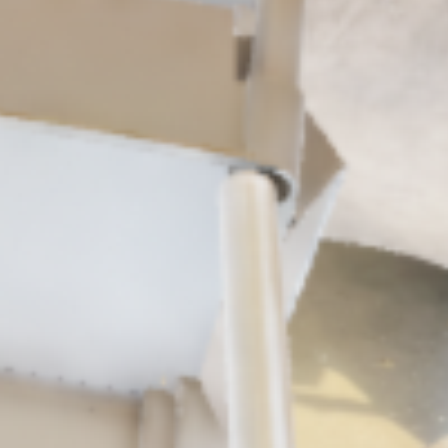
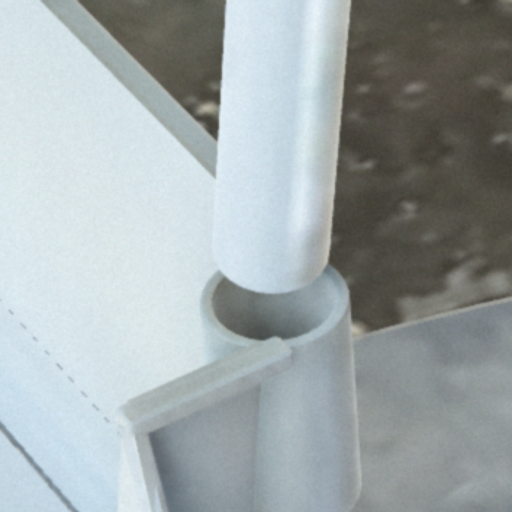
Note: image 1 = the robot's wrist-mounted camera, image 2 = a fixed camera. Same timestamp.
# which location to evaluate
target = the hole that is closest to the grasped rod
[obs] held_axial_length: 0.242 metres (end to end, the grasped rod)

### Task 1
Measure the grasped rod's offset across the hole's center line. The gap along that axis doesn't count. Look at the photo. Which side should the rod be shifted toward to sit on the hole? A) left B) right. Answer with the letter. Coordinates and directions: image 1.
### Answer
B
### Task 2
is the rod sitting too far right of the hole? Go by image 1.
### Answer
no
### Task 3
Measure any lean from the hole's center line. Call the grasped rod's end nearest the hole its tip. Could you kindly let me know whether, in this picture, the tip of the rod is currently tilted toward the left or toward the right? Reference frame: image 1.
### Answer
The tip is tilted toward the left.
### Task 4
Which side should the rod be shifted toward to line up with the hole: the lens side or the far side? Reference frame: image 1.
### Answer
the far side
